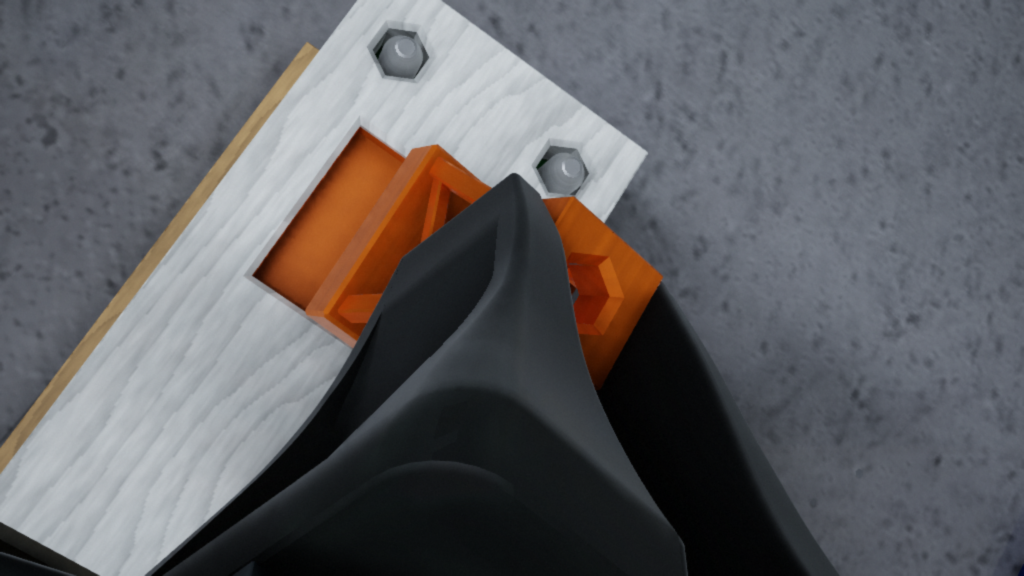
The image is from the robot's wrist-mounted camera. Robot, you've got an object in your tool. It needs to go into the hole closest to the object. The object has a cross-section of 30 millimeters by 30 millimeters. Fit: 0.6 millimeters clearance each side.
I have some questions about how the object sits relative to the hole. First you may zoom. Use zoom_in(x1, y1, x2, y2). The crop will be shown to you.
zoom_in(190, 0, 760, 570)
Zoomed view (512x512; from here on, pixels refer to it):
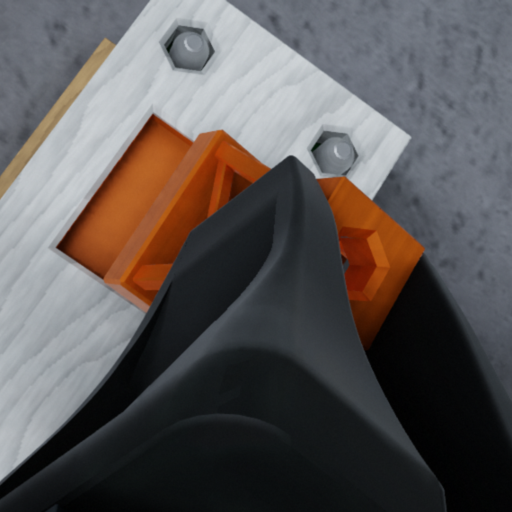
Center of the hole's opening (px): (177, 226)
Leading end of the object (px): (218, 256)
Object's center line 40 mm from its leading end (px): (352, 264)
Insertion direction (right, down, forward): [-0.26, 0.14, 0.96]
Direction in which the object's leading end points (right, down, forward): [-0.51, -0.03, 0.86]
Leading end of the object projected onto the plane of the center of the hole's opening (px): (203, 267)
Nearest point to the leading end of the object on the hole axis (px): (190, 211)
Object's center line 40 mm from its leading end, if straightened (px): (276, 212)
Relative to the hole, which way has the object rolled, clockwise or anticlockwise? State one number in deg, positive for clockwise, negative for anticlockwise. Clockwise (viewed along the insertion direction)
-1
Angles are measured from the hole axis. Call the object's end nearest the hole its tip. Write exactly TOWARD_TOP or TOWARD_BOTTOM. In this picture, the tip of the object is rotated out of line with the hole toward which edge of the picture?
TOWARD_TOP
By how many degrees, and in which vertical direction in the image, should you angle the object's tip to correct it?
9° down
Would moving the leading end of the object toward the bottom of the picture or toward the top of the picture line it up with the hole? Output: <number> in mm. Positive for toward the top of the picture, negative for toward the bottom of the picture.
7
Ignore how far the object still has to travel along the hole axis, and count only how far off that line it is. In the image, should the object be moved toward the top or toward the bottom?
Top
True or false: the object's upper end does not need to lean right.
true
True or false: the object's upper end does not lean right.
false
